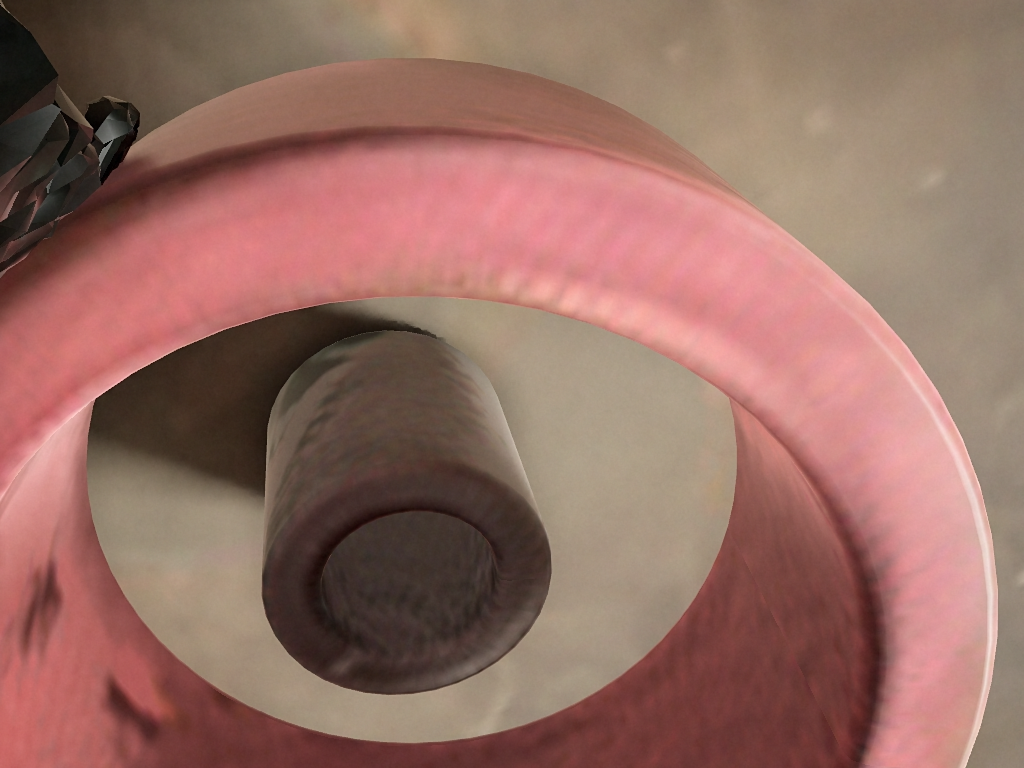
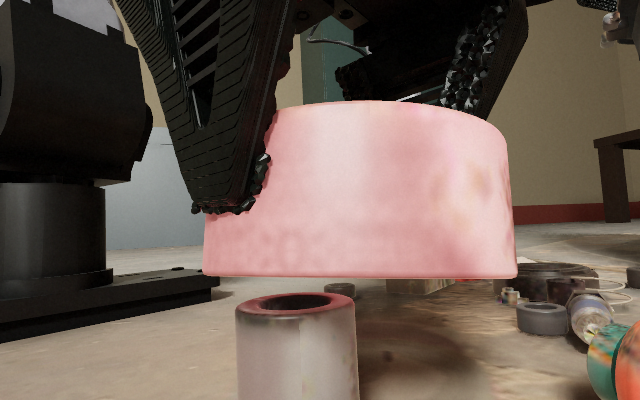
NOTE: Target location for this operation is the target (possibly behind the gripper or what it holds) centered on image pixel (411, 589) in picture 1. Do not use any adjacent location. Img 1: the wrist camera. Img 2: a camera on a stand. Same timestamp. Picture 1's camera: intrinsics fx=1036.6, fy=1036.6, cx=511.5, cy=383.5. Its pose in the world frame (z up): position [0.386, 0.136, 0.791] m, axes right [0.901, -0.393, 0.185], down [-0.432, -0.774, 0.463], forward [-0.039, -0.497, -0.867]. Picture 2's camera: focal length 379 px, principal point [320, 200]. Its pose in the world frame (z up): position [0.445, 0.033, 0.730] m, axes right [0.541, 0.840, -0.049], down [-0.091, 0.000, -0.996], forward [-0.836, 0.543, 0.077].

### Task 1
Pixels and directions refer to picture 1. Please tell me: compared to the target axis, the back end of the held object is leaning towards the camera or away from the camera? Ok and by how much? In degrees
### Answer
towards, 5°

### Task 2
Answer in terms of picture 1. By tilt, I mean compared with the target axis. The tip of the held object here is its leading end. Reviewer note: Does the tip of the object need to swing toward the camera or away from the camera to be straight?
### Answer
The tip needs to swing 5° toward the camera.

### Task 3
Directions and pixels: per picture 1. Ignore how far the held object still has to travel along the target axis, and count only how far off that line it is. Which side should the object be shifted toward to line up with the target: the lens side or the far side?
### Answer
the far side

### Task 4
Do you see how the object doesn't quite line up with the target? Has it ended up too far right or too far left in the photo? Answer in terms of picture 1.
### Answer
It's ended up too far right.

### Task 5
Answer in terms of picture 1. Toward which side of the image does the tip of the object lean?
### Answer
Right

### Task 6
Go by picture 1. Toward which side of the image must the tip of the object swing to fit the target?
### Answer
Left
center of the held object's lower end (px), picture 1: [420, 489]
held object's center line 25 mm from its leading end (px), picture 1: [420, 689]
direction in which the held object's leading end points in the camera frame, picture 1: [-0.08, -0.40, 0.91]
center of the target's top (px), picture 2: [295, 301]
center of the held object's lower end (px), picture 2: [354, 276]
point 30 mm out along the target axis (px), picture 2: [289, 175]
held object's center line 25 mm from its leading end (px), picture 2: [353, 175]
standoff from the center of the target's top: 5 mm
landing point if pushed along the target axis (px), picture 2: [355, 297]
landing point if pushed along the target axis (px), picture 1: [414, 459]
